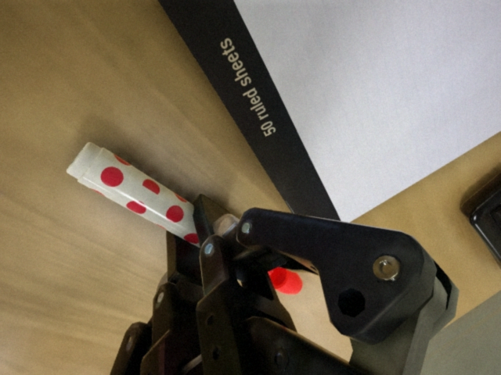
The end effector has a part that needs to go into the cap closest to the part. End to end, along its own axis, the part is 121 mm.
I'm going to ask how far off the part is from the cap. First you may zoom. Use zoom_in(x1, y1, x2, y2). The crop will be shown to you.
zoom_in(240, 240, 340, 340)
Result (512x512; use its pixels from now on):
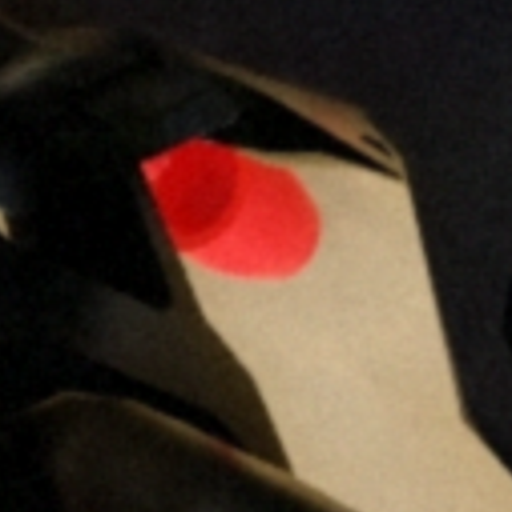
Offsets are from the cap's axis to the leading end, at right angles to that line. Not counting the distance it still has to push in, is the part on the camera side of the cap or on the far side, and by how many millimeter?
On the camera side, 3.6 mm.
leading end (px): [154, 158]
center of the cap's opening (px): [196, 183]
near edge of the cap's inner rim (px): [230, 203]
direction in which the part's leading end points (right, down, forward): [0.67, 0.53, 0.51]
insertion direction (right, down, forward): [0.68, 0.53, 0.51]
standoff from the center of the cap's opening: 11.9 mm
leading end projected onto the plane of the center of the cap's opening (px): [215, 193]
